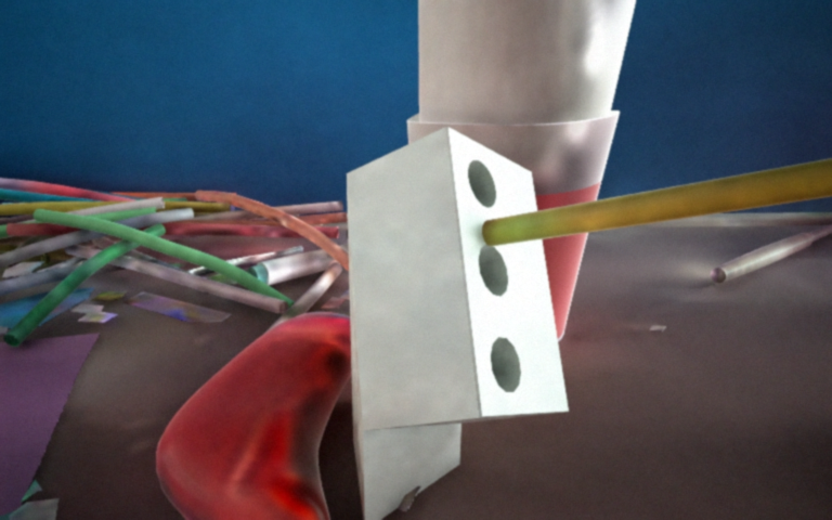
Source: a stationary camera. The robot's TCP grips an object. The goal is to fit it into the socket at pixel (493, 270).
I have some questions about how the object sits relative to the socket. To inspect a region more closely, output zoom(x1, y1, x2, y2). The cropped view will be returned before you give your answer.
zoom(430, 100, 660, 330)
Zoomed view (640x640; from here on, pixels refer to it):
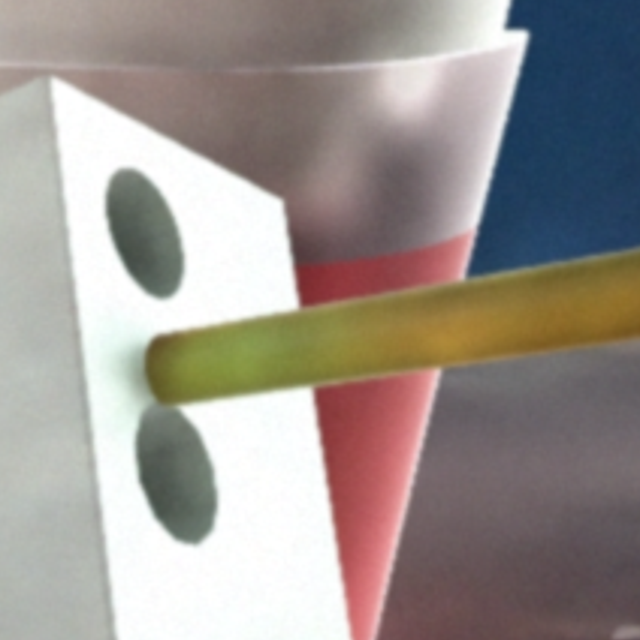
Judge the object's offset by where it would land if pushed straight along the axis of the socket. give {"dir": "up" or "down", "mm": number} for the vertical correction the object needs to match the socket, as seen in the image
{"dir": "down", "mm": 8.1}
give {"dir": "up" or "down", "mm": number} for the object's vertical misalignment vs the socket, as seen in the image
{"dir": "up", "mm": 8.1}
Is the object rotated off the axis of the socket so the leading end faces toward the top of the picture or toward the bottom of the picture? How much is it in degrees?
7 degrees up
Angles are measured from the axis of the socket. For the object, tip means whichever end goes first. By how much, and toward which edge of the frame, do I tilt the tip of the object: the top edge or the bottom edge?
7° toward the bottom edge
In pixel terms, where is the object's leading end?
x=164, y=370
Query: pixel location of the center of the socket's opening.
x=177, y=473
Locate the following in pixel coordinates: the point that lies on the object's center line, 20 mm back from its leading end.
x=403, y=331
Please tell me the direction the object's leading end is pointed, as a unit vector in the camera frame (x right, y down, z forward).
[-0.79, 0.12, 0.60]
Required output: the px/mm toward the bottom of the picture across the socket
12.7
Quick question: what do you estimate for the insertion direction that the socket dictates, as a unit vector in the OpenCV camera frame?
[-0.77, 0.25, 0.59]
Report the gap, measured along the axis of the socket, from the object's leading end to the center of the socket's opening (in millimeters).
0.6
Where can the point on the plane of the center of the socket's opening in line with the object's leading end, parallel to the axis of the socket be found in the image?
x=157, y=373
